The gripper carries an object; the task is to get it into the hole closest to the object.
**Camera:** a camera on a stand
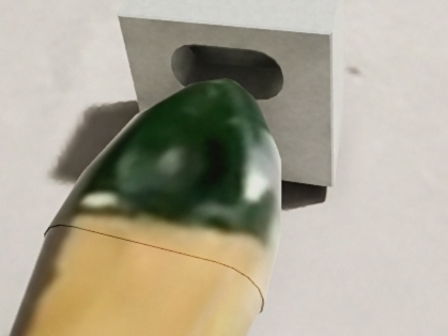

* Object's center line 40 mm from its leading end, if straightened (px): [168, 268]
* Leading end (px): [229, 85]
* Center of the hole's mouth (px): [226, 72]

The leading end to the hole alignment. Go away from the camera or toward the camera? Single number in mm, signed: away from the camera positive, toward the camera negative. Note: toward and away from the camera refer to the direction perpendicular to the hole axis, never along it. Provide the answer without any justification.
4.5

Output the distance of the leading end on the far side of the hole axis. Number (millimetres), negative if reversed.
-4.5

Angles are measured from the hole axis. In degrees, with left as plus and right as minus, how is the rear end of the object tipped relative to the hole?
+4°

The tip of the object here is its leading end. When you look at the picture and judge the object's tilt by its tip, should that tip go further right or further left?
The tip should go further left.
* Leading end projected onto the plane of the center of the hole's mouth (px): [237, 61]

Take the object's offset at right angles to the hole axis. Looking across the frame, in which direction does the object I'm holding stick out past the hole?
To the right.

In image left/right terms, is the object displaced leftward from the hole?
No
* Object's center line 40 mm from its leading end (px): [152, 263]
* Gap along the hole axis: 7.4 mm
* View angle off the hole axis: 47°
